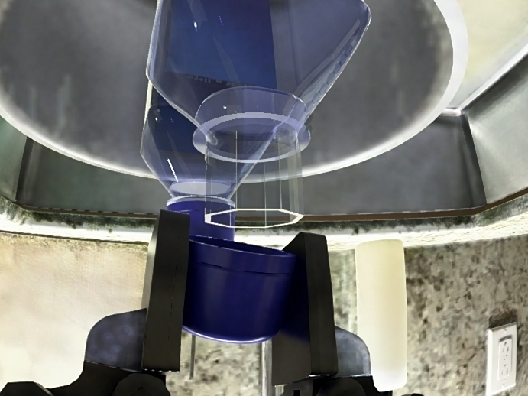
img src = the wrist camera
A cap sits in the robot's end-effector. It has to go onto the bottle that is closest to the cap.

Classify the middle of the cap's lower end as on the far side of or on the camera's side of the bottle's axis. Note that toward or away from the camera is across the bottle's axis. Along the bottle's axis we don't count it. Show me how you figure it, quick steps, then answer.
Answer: Leading end at x=236, y=245, bottle at x=252, y=219
Gap along the axis ≈ 6.2 mm
Pushed straight on, it lands at x=236, y=222
Its miss has a component of 2.5 px away from the camera
Scale that way ≈ 0.72 px/mm
Offset = 2.5 / 0.72 = 3.5 mm
=> Far side
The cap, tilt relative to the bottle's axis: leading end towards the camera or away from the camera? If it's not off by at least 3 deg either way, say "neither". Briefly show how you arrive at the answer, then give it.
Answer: If it were straight, the cap would be seen about 83° from end-on
It's seen about 94° from end-on
Its tail end leans 94 - 83 = 11° away from the camera, so its leading end points towards the camera
=> Towards
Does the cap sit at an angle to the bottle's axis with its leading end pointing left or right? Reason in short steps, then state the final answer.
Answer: Leading end at x=236, y=245
20 mm back along its center line: x=222, y=317
If it were straight, that would be at x=235, y=321
The difference has a component of 13.7 px left
At about 3.88 px/mm, that's 13.7 / 3.88 = 3.5 mm
Its tail end leans asin(3.5 / 20) = 10° that way, so its leading end points right
=> Right
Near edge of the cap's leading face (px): x=232, y=250
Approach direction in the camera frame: [0.02, -0.93, 0.36]
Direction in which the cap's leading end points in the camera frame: [0.18, -0.97, 0.16]
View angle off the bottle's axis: 79 deg
